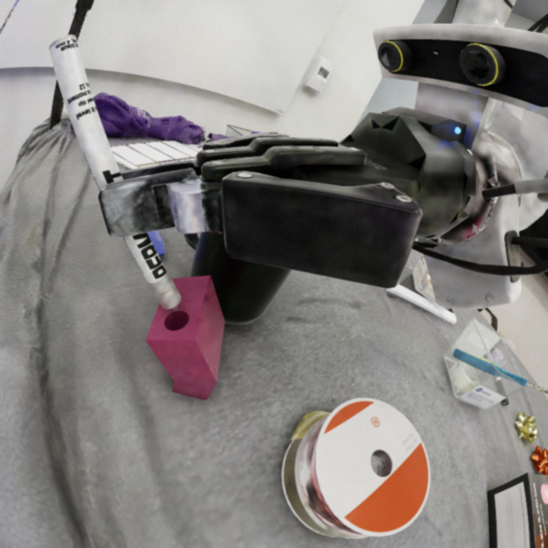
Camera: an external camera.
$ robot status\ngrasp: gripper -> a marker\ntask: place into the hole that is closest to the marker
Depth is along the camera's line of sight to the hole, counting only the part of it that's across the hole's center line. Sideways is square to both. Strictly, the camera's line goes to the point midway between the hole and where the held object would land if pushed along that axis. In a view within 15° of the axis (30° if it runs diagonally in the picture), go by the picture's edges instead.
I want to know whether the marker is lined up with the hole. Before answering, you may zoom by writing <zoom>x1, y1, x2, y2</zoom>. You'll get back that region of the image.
<zoom>100, 210, 230, 340</zoom>
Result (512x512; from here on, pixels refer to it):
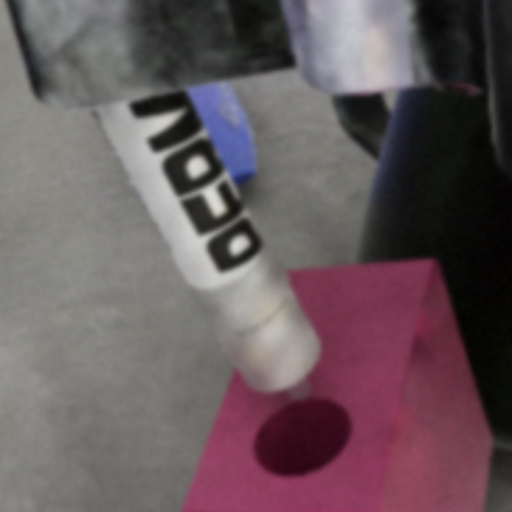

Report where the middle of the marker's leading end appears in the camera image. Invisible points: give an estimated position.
(304, 396)

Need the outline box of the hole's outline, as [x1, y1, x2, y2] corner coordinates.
[253, 398, 351, 477]

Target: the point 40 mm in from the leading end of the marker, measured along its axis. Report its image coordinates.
(173, 169)

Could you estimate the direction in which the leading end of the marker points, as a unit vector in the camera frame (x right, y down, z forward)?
[0.16, 0.73, 0.66]

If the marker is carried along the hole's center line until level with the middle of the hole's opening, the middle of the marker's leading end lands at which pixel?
(309, 408)

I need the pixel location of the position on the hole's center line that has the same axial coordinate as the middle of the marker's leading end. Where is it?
(296, 425)

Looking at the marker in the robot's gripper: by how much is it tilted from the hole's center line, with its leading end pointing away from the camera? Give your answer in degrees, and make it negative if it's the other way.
+0.1

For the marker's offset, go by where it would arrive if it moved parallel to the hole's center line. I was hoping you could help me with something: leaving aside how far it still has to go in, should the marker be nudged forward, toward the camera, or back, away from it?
forward

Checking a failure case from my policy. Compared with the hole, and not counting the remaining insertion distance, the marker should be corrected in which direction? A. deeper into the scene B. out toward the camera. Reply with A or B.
B

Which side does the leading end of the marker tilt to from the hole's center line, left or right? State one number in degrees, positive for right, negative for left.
+5.5

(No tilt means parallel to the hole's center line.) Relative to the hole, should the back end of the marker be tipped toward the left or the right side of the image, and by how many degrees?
Toward the right side, 5.5 degrees

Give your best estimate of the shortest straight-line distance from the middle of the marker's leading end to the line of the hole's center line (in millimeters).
5 mm
